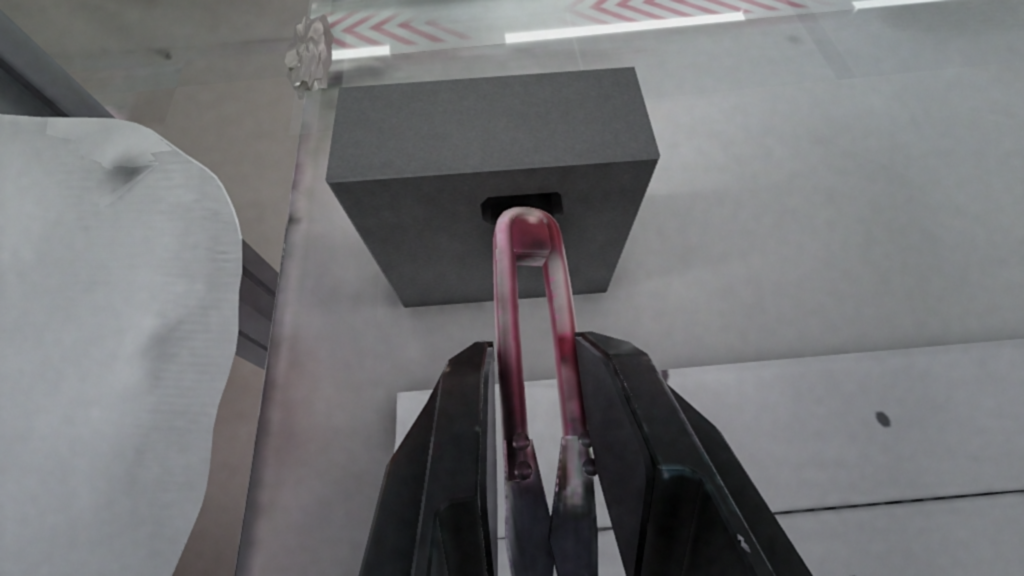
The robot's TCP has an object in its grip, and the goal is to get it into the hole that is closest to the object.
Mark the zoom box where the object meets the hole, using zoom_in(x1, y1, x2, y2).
zoom_in(370, 130, 660, 420)
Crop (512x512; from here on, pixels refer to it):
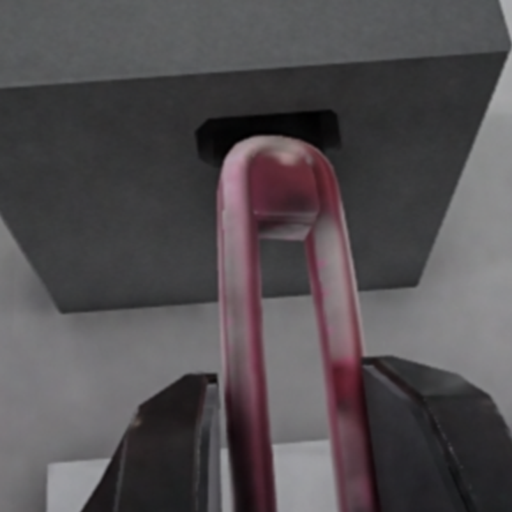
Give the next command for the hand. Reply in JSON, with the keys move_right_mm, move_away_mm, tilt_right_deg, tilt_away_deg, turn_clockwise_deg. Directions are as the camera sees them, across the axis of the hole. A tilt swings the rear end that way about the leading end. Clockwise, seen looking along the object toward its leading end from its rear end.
{"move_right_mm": -0.7, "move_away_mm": 0.2, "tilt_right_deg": 1, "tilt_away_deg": 1, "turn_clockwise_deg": -13}
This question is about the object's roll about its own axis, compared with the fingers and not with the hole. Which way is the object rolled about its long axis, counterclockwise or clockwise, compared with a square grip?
Clockwise
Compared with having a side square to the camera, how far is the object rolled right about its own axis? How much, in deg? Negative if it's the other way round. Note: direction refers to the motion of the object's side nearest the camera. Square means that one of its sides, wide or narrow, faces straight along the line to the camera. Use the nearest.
17
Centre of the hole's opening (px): [270, 139]
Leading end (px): [274, 144]
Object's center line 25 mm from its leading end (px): [286, 281]
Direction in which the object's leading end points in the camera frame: [-0.06, -0.89, 0.46]
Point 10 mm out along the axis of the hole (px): [275, 191]
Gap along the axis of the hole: 1.2 mm
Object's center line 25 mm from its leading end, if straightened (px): [288, 282]
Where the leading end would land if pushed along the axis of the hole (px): [273, 138]
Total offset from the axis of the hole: 0.7 mm
